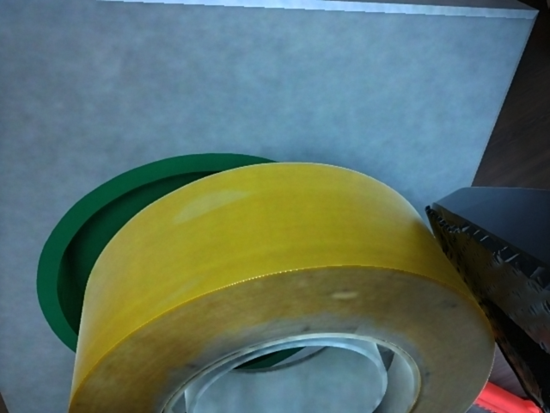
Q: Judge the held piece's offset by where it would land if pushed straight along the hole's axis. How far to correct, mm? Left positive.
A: 9.6 mm

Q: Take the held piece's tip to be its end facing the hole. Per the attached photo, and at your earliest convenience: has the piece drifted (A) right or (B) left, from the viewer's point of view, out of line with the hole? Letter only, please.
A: A

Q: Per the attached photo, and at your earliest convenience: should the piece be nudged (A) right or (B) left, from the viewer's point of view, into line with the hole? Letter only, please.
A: B

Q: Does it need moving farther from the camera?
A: Yes.

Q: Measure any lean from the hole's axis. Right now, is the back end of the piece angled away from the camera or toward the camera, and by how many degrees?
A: Away from the camera, 2 degrees

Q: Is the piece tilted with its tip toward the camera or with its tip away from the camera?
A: It's tilted 2° with its tip toward the camera.
